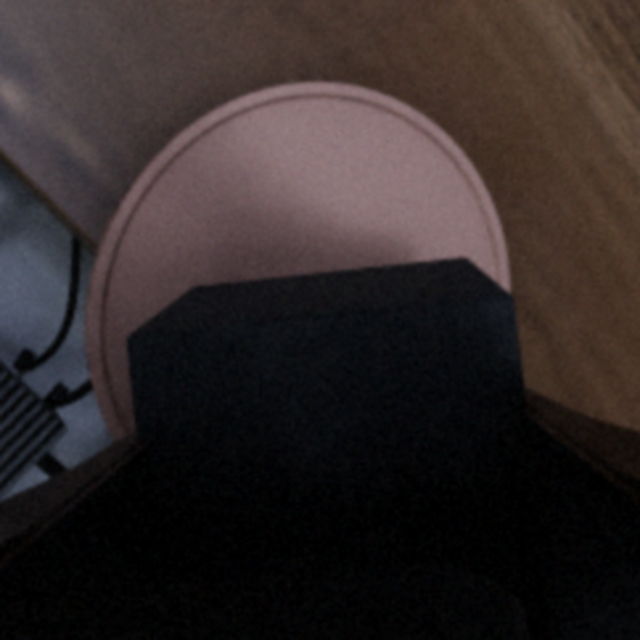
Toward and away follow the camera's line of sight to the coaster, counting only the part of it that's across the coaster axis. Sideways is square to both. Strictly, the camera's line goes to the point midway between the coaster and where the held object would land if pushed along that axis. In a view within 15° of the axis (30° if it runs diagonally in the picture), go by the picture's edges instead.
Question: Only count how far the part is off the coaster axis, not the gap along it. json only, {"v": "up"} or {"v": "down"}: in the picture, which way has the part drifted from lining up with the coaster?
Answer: {"v": "down"}

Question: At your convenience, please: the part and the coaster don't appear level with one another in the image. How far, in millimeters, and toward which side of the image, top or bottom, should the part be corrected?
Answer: Toward the top, 13.7 mm

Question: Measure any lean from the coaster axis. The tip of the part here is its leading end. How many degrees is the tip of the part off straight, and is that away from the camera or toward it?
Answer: 25°, away from the camera

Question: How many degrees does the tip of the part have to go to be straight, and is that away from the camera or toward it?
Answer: 25°, toward the camera

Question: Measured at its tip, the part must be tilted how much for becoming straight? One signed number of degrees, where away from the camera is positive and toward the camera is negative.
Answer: -25°
